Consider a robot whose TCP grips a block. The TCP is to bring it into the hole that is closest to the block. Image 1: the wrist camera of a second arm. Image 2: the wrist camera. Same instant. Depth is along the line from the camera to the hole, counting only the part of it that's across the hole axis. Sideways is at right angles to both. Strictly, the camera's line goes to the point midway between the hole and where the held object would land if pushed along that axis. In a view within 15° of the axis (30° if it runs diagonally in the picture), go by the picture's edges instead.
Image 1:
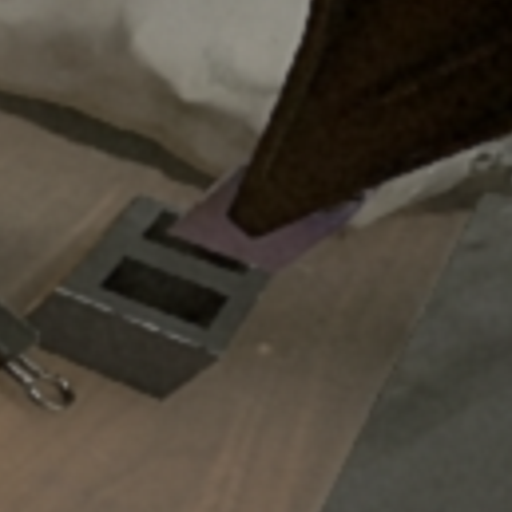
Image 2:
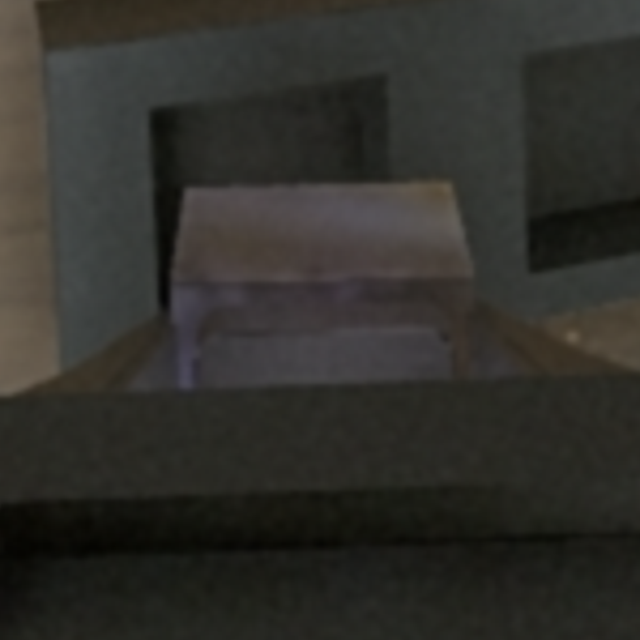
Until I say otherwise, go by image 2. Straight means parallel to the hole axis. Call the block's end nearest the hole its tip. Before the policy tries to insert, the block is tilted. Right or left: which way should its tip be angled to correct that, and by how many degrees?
Left, 13 degrees

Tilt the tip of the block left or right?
Left

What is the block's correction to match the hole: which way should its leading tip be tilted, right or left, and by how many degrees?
Left, 13 degrees
